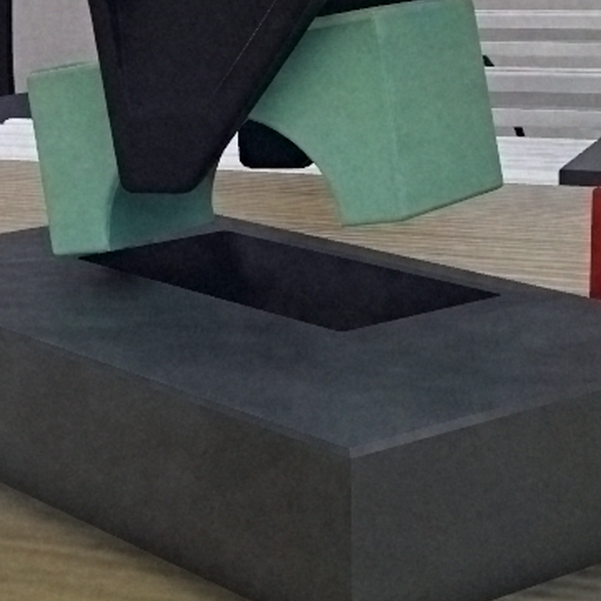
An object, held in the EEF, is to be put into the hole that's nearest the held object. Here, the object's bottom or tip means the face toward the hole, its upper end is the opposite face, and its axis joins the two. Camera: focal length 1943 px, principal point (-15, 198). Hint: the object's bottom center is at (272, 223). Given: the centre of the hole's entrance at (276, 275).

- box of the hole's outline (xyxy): [74, 230, 503, 332]
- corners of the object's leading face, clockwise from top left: (51, 257), (162, 226), (507, 188), (410, 221)
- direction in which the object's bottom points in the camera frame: [0.17, 0.98, 0.05]
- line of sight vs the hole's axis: 77 deg
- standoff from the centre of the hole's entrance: 9.0 mm
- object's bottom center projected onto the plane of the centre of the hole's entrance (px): (273, 283)
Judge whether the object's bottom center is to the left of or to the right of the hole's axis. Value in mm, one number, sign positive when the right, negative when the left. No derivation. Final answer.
-0.4
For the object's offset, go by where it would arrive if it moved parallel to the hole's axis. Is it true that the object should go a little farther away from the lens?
Yes
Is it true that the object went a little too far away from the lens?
No
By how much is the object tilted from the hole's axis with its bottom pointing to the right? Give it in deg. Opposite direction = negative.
9
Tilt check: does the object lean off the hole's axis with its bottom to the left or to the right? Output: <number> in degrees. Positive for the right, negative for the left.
9
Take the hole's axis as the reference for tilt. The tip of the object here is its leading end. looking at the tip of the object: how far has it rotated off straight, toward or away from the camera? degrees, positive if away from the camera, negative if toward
-7°
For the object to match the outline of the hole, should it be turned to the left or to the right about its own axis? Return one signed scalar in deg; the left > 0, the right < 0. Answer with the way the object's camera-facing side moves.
18
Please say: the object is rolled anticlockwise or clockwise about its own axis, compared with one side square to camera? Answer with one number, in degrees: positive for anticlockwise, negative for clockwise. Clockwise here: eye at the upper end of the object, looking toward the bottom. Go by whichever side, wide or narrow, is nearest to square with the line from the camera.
-32
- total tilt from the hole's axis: 11 deg
